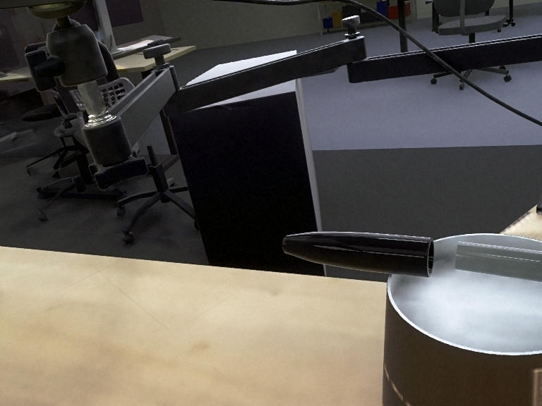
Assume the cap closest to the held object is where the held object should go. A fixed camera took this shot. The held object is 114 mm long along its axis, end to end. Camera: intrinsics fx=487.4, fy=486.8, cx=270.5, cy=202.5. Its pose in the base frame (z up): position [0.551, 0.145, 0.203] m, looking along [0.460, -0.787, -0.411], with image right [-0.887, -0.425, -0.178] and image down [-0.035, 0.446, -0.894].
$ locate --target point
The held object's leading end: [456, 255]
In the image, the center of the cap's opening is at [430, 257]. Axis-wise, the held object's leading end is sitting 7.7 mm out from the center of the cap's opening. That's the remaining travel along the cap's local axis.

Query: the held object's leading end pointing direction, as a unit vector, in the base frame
[1.00, 0.02, 0.08]
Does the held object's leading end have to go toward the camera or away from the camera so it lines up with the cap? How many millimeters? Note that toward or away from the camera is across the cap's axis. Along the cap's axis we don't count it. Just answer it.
away, 1 mm
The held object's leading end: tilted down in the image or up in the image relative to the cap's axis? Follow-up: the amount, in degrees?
up, 3 degrees
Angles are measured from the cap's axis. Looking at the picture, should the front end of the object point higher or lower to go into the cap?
lower
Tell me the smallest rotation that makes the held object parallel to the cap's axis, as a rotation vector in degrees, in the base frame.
[0, 4, -1]
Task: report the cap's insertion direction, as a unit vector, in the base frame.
[1.00, 0.00, 0.01]
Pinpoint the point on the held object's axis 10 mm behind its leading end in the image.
[492, 259]
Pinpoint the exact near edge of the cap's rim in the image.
[428, 257]
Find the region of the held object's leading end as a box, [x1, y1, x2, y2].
[455, 240, 458, 269]
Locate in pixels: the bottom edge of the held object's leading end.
[455, 269]
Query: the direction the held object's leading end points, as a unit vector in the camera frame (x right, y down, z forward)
[-0.91, -0.10, 0.41]
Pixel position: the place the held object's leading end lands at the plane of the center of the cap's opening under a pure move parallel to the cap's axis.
[430, 252]
